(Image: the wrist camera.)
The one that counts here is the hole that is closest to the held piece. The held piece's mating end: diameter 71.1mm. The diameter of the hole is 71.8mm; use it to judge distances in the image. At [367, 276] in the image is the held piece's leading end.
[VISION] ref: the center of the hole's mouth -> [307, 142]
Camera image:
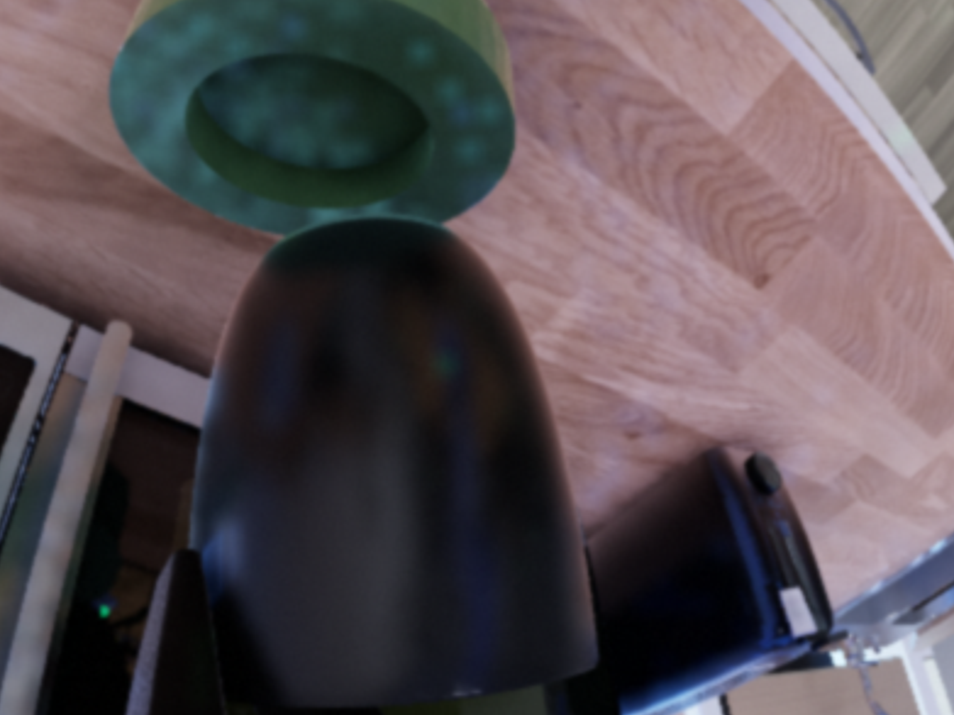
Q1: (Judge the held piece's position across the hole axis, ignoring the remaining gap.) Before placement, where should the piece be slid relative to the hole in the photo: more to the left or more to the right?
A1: It should be slid more to the left.

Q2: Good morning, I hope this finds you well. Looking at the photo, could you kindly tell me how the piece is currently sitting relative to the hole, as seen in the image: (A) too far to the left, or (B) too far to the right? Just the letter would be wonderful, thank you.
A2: B

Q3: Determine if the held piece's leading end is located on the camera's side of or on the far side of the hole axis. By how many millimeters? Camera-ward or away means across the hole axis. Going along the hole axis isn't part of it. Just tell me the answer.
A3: Far side, 2.4 mm

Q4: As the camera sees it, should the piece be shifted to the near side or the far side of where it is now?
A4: the near side

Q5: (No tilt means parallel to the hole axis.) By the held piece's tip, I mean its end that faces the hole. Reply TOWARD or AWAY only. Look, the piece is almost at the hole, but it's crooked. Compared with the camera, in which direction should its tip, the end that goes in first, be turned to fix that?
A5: TOWARD

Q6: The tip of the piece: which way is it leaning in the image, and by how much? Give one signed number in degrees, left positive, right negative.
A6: 8°

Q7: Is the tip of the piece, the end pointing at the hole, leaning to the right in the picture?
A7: No

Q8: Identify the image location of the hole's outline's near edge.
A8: [312, 54]

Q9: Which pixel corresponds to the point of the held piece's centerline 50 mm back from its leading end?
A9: [379, 464]

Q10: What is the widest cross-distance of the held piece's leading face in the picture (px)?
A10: 224 px

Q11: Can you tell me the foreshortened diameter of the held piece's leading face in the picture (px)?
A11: 115 px

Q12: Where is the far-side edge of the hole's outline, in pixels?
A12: [303, 207]

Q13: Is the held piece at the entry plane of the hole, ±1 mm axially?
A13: No

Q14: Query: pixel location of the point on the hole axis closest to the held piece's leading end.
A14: [287, 262]

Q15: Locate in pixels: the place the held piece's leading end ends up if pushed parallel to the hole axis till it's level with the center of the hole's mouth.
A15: [378, 156]

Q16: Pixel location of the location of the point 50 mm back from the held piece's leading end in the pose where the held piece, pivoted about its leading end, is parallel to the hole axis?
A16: [347, 467]
